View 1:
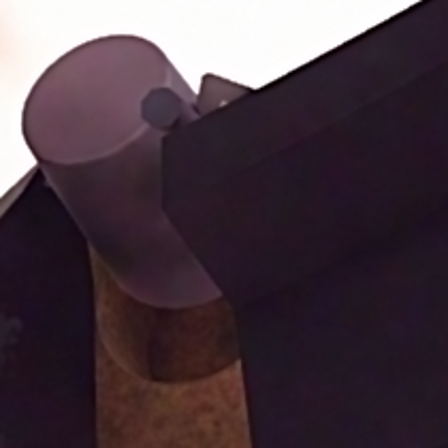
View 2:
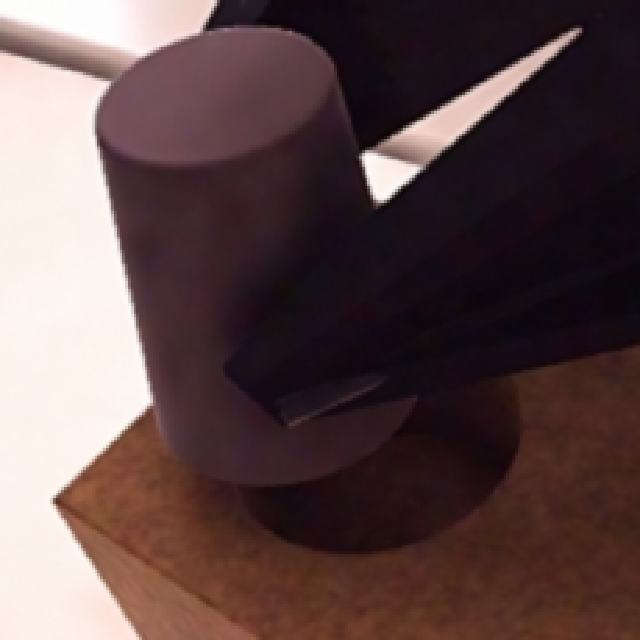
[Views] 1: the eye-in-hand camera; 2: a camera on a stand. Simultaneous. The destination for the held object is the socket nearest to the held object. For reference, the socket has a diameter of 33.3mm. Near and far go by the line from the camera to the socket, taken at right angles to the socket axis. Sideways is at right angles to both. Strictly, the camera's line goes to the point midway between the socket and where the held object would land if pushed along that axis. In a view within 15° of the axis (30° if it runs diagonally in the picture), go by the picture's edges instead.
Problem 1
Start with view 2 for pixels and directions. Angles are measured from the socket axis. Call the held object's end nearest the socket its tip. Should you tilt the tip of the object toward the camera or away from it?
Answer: away

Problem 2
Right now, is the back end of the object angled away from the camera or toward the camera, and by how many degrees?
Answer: Away from the camera, 2 degrees

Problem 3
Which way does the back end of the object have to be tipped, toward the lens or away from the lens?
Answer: Toward the lens

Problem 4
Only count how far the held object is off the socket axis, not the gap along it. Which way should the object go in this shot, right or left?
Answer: It should go right.

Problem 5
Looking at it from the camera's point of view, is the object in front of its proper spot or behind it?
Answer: behind

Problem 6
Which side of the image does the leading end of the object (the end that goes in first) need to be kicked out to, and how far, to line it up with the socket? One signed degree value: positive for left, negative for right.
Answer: -4°

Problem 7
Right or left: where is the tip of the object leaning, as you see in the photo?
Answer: left

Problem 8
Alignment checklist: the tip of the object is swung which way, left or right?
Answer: left
